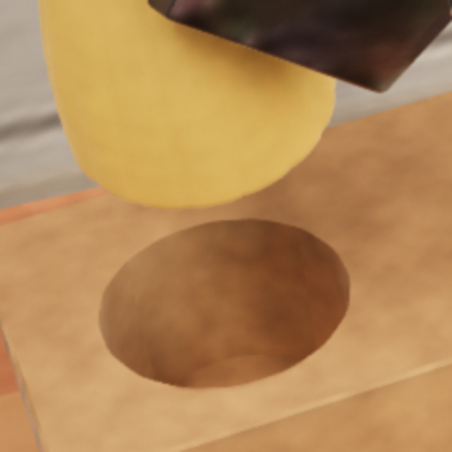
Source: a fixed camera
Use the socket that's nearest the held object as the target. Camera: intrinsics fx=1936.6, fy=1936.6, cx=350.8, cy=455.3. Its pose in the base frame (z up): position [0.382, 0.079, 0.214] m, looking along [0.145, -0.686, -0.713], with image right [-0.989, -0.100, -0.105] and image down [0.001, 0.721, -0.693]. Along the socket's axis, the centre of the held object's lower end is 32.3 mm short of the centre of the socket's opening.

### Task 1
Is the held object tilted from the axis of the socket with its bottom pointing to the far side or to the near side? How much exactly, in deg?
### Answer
far side, 11 degrees
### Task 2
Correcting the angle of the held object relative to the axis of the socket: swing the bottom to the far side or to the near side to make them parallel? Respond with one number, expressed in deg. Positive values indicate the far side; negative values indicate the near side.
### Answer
-11
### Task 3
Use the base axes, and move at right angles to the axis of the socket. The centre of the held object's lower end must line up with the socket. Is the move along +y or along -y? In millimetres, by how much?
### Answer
-y, 2 mm
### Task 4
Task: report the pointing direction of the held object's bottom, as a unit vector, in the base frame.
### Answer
[-0.02, -0.21, -0.98]
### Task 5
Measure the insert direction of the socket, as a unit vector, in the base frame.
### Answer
[0.00, 0.00, -1.00]
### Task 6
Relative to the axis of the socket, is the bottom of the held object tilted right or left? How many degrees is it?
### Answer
right, 4 degrees
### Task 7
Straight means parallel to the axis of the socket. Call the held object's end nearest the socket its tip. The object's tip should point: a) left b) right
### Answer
a
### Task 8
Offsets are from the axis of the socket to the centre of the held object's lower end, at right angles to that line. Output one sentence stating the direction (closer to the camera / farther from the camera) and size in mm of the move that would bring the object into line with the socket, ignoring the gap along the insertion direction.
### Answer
Move it 3 mm farther from the camera.
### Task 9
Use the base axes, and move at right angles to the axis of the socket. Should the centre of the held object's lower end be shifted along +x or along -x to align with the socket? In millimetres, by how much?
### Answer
+x, 3 mm
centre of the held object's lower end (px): (201, 105)
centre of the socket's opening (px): (224, 300)
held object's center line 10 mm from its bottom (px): (182, 45)
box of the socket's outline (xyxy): [99, 219, 350, 387]
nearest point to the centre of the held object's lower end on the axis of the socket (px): (182, 96)
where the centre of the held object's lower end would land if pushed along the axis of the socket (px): (241, 309)
